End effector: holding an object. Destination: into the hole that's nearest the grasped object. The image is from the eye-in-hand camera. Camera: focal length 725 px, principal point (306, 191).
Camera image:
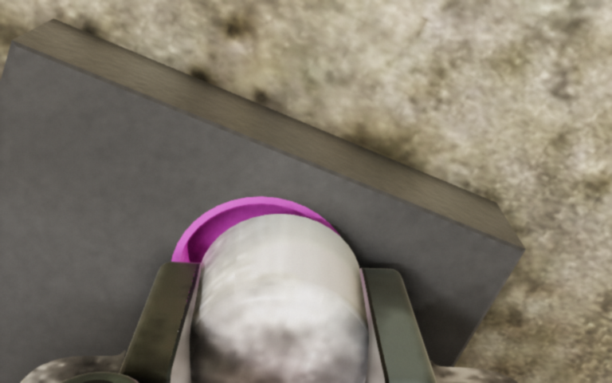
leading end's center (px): (279, 286)
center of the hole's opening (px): (262, 281)
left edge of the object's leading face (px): (197, 282)
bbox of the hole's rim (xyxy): [176, 203, 346, 353]
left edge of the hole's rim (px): (176, 275)
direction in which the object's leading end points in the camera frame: [-0.03, -0.44, 0.90]
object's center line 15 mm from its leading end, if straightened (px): (277, 335)
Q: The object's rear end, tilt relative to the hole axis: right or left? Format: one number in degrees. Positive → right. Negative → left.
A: 1.5
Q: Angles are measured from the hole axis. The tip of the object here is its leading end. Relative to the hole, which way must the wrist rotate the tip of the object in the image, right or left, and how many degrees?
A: Right, 1.5 degrees
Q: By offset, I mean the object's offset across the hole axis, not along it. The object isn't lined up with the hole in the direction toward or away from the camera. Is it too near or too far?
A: Too near
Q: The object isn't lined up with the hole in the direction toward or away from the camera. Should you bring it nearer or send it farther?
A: Farther
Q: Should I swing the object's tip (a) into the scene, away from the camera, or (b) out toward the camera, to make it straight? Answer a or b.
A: a
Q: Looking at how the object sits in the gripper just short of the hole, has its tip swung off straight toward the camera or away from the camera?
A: Its tip has swung 3.3° toward the camera.
